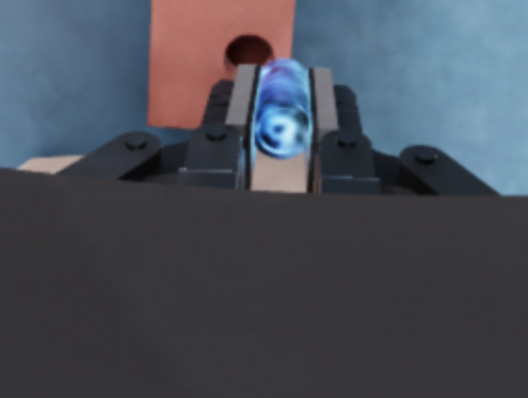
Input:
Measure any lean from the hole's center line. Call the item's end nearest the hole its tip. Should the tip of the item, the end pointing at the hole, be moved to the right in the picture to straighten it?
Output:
No

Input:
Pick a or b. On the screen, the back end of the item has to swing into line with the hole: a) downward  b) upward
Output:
b

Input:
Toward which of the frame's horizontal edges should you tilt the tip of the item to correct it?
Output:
Toward the bottom edge

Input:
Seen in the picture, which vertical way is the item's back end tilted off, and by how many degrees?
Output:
Down, 5°

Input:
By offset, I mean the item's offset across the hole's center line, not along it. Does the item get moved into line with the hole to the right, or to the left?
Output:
left

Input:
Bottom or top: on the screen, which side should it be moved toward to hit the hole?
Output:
top
